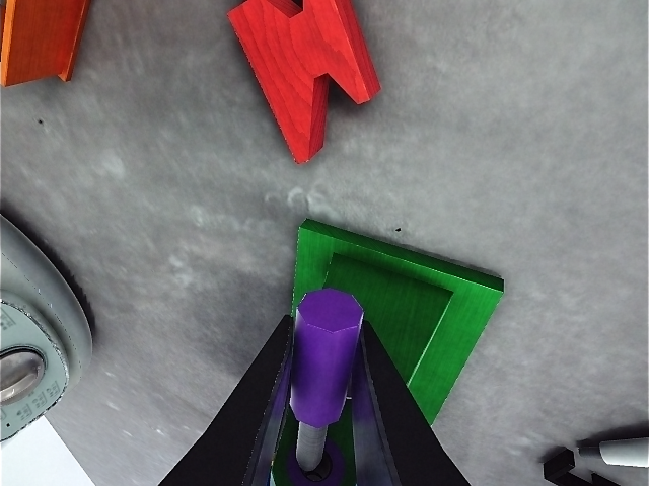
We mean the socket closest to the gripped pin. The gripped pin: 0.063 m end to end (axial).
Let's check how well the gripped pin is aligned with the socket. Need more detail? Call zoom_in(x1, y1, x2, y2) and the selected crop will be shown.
zoom_in(240, 366, 360, 486)
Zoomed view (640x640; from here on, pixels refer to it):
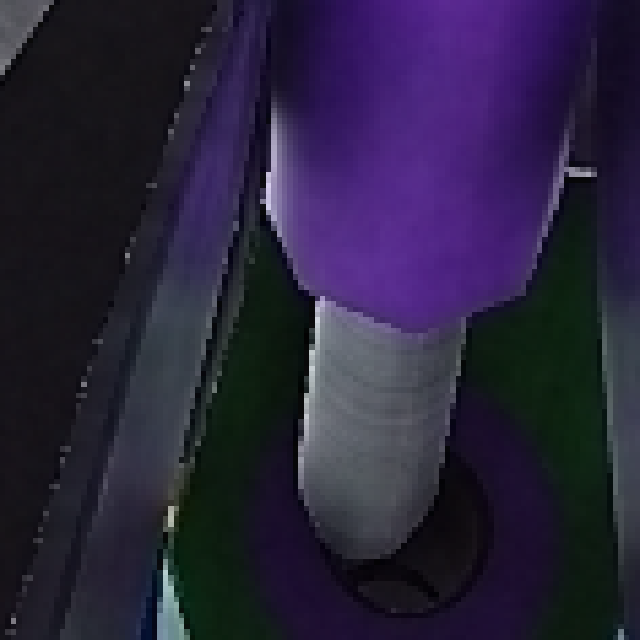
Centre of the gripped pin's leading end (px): x=362, y=511
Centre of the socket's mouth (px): x=405, y=524
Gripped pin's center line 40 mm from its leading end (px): x=430, y=56
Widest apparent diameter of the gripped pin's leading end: 116 px
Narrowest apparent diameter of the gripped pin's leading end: 113 px
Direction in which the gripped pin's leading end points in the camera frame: [-0.10, 0.84, 0.53]
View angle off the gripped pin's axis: 29°
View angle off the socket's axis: 24°
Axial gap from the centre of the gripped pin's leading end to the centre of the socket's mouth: 1 mm
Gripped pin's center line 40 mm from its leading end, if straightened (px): x=423, y=109
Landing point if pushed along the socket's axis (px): x=361, y=517
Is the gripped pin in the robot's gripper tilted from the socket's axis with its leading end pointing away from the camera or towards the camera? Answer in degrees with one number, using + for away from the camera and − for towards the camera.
-4
